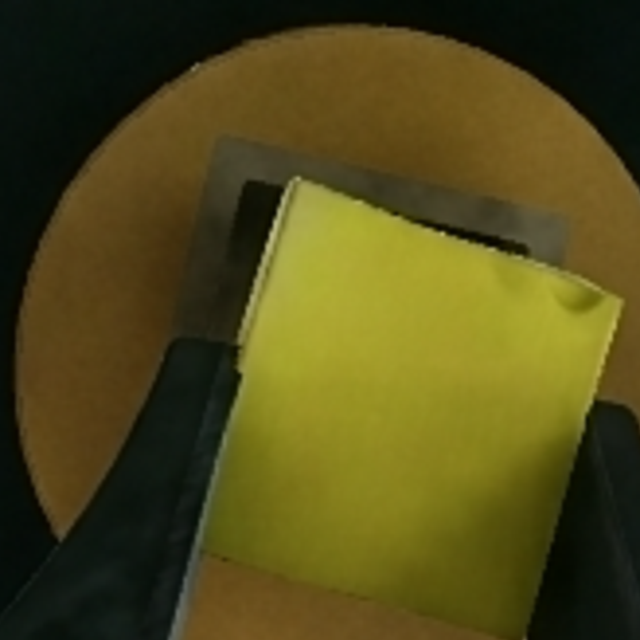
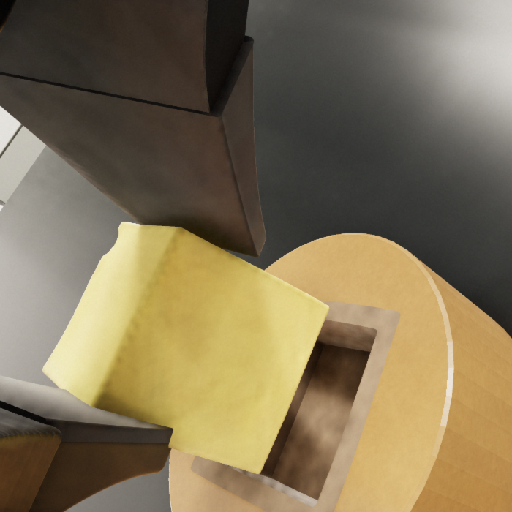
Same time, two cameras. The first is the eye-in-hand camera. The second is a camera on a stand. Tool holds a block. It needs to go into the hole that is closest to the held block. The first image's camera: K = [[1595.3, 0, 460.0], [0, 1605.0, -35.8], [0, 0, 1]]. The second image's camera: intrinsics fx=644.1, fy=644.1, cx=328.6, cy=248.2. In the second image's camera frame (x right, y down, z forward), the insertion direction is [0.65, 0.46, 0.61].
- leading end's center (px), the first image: [380, 376]
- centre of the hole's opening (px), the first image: [356, 362]
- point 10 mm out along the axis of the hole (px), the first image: [361, 381]
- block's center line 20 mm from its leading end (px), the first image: [394, 398]
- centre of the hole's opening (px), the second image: [289, 396]
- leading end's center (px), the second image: [254, 369]
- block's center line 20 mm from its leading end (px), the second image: [172, 334]
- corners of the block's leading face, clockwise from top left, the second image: [249, 287], [333, 305], [261, 477], [187, 425]
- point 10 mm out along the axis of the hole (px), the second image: [256, 380]
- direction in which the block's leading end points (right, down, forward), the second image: [0.72, 0.44, 0.53]
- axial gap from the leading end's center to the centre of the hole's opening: 10.6 mm
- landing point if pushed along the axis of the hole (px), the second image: [289, 386]
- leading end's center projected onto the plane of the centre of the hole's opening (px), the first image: [374, 356]
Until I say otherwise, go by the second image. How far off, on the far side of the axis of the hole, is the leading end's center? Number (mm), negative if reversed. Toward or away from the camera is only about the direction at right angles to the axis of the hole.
1.2
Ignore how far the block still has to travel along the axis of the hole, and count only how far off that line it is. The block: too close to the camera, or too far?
Too far
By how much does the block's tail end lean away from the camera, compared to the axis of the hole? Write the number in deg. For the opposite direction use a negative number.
6
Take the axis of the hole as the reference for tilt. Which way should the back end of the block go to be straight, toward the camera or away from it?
Toward the camera, by 6°.
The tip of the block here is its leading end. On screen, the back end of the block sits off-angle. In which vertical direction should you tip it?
Up
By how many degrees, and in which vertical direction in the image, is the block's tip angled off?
2° up
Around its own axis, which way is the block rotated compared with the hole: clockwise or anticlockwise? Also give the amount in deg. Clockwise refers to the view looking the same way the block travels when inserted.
5° clockwise
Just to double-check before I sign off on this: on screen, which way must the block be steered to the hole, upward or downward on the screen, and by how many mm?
Downward, 1.8 mm
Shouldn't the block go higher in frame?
No
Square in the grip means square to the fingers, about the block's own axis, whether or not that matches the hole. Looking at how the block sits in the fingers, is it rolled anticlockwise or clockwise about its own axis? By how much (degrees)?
6° clockwise
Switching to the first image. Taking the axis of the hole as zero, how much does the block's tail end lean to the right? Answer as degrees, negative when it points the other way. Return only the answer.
0
